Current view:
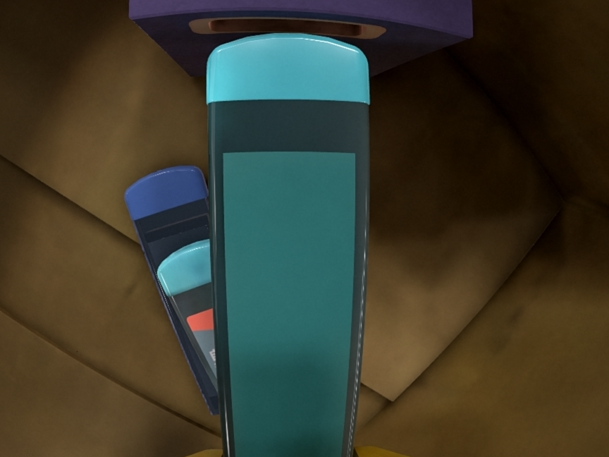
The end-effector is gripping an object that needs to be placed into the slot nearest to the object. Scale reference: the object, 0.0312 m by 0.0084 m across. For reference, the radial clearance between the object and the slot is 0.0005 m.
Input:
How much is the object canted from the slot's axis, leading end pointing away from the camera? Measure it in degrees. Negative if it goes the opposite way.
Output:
+10.3

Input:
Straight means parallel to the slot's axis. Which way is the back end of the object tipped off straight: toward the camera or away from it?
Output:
The back end is tipped toward the camera.

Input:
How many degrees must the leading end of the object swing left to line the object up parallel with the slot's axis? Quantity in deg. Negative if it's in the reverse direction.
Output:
-1.0

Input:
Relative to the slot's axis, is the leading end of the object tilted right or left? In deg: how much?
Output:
left, 1.0 deg

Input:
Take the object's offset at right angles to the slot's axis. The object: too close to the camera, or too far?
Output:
Too close

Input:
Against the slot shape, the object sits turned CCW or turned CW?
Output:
CCW

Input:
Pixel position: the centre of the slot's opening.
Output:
[288, 25]

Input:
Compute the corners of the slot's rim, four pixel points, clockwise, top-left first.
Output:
[207, 20], [370, 26], [358, 36], [211, 32]

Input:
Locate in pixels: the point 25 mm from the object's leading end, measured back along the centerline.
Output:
[288, 155]

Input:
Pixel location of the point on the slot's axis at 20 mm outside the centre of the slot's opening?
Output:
[287, 115]

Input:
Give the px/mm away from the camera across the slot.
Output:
1.3

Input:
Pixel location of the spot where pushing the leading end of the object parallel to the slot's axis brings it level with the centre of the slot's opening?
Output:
[287, 22]
